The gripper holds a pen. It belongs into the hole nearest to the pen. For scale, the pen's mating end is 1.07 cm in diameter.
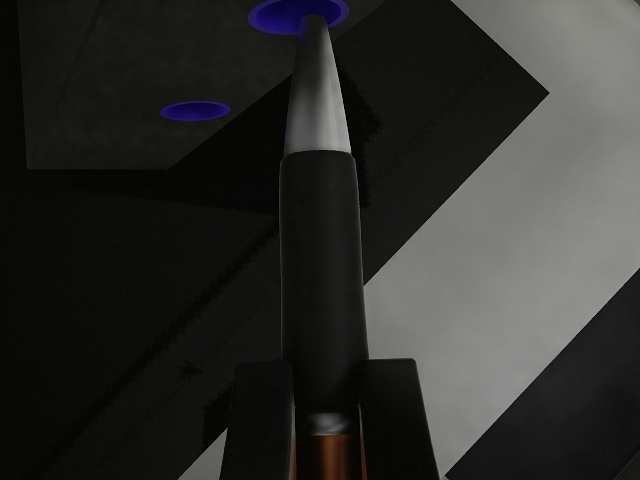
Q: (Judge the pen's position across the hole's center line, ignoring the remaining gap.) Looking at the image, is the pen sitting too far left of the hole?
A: No
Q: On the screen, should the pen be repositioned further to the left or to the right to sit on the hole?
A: It should be repositioned further to the left.
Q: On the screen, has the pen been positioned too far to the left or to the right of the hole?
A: It has been positioned too far to the right.
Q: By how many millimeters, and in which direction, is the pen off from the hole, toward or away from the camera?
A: 5.2 mm toward the camera
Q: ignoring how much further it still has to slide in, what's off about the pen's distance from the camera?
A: it's too close
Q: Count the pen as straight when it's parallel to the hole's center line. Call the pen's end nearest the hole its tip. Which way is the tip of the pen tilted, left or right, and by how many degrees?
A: Right, 3.4 degrees
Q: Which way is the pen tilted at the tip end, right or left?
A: Right
